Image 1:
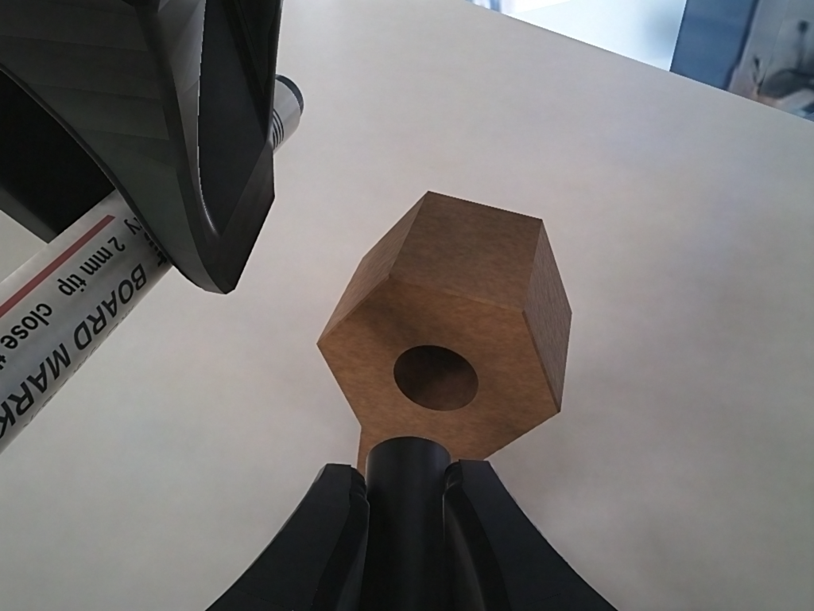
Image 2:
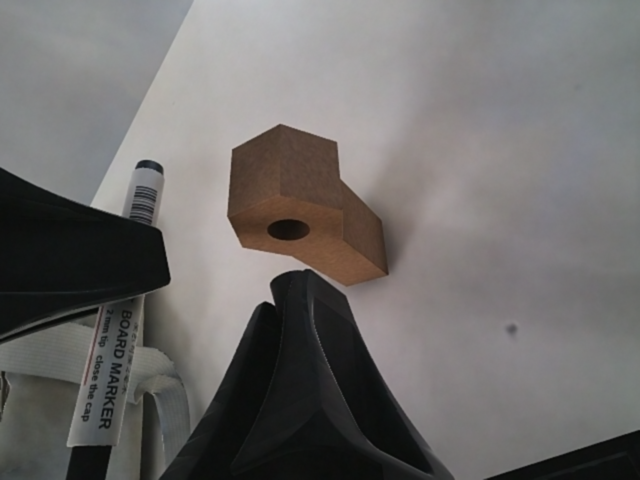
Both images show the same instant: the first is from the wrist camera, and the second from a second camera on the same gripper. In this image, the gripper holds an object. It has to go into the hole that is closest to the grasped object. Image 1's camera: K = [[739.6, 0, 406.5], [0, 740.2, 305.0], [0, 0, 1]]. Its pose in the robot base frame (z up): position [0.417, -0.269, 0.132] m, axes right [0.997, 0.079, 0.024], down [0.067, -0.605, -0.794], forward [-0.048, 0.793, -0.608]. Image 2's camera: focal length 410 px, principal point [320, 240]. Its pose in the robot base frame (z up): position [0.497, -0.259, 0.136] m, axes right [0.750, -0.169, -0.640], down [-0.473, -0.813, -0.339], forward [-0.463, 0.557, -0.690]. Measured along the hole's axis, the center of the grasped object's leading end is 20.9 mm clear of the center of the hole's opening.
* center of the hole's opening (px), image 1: [435, 379]
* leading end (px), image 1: [409, 460]
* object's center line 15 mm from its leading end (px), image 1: [408, 542]
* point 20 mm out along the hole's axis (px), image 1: [410, 456]
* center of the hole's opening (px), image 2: [288, 230]
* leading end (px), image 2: [288, 280]
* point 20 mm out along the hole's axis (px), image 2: [289, 278]
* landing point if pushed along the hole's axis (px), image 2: [288, 230]
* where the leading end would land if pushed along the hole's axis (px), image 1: [435, 378]

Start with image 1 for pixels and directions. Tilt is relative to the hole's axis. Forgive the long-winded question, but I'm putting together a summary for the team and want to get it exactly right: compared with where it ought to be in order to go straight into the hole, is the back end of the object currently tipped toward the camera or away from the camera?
Away

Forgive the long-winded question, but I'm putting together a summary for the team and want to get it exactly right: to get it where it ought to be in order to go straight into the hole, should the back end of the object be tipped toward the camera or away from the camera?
Toward
